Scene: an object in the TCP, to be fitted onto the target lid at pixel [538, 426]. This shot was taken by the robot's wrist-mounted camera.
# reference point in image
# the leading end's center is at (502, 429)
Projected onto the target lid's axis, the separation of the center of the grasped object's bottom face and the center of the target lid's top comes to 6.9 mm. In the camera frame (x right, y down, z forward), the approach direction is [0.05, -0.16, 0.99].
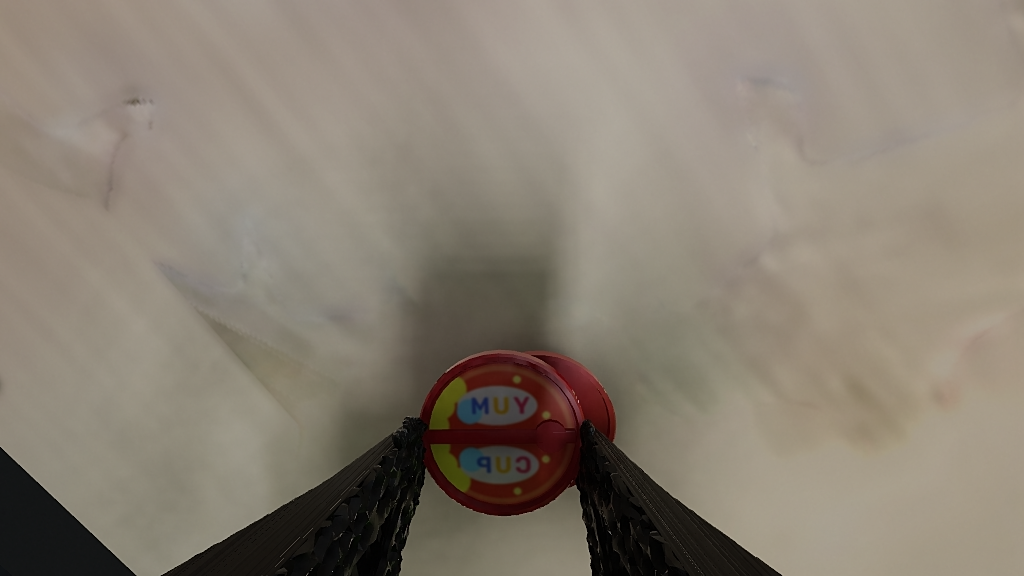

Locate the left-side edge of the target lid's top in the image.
(462, 423)
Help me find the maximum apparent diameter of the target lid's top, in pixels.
152
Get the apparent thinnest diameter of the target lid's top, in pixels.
136
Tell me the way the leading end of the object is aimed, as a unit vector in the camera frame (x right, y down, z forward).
[0.04, -0.07, 1.00]
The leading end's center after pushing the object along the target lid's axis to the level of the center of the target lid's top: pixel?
(503, 416)
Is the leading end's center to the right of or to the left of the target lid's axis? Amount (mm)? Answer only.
11 mm left
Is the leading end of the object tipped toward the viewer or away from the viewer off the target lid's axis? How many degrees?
5 deg away
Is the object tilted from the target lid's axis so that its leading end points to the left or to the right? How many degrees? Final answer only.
0 deg
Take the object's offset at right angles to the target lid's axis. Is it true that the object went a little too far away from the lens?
No
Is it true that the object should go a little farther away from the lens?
Yes
